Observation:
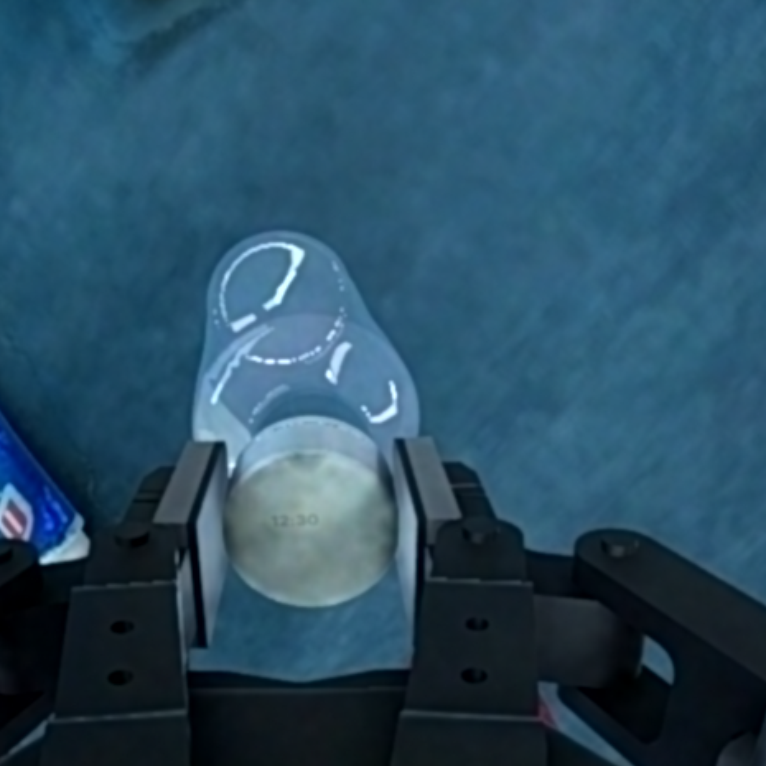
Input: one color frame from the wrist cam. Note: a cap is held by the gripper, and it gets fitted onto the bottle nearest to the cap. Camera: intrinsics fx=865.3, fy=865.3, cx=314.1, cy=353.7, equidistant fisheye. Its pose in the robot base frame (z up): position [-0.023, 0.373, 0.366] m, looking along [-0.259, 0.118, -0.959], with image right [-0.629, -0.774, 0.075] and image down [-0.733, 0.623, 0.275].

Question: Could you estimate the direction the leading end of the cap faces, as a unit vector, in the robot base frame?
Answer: [-0.04, -0.08, -1.00]
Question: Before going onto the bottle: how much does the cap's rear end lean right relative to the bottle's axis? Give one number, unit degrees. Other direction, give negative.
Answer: -5
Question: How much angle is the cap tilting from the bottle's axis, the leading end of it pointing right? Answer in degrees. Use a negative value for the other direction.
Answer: 5
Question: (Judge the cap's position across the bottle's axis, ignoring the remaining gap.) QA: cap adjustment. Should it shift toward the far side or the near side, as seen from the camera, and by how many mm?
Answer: Far side, 3 mm
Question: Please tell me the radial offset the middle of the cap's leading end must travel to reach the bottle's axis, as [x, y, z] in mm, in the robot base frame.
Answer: [-3.1, -0.2, 0.0]
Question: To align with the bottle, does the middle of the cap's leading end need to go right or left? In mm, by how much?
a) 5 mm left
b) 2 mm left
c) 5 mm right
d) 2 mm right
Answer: d
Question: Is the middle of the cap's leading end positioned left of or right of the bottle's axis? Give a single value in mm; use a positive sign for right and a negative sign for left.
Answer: -2
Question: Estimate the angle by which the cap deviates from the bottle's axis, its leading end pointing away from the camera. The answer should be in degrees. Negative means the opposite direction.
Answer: 0
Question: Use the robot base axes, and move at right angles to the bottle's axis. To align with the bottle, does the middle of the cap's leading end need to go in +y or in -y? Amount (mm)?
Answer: 0 mm
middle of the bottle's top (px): (316, 469)
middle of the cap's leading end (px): (311, 491)
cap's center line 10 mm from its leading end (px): (310, 515)
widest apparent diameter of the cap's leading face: 164 px
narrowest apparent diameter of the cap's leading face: 146 px
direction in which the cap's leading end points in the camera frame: [0.01, -0.29, 0.96]
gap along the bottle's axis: 16 mm
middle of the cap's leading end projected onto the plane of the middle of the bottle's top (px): (306, 459)
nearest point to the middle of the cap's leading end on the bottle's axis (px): (322, 502)
